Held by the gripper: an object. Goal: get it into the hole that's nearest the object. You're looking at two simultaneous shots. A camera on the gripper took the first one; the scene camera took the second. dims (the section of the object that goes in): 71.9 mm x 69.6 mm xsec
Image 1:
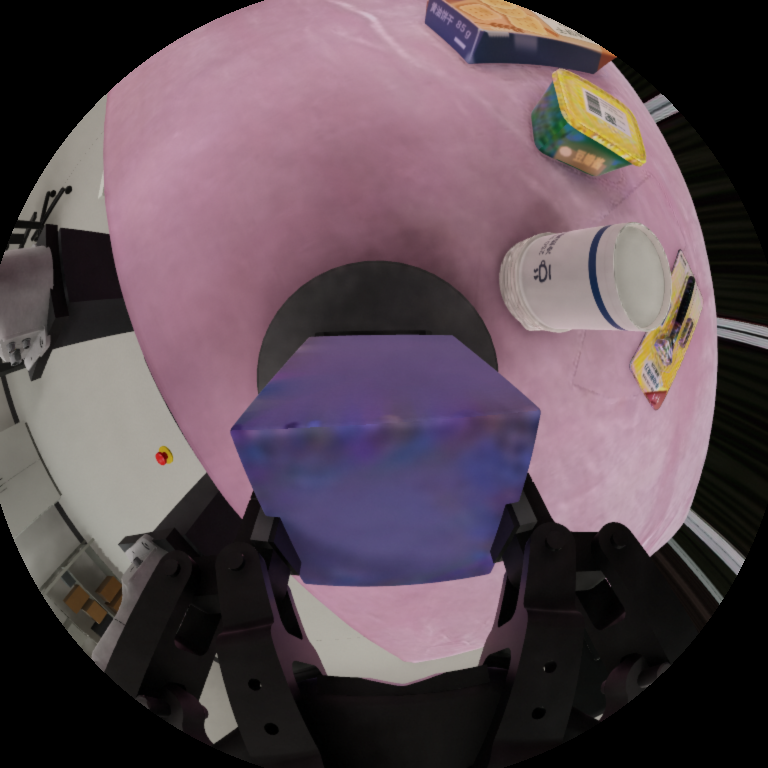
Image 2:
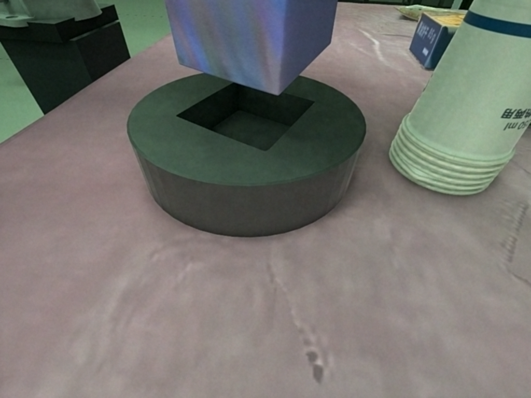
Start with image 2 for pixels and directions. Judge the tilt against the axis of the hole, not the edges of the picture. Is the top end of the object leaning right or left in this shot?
Left.
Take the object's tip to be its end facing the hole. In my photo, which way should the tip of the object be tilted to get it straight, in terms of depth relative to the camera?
Toward the camera
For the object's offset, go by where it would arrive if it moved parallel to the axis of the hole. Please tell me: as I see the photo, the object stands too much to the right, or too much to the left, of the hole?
Too much to the right
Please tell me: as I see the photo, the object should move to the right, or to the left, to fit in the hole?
To the left
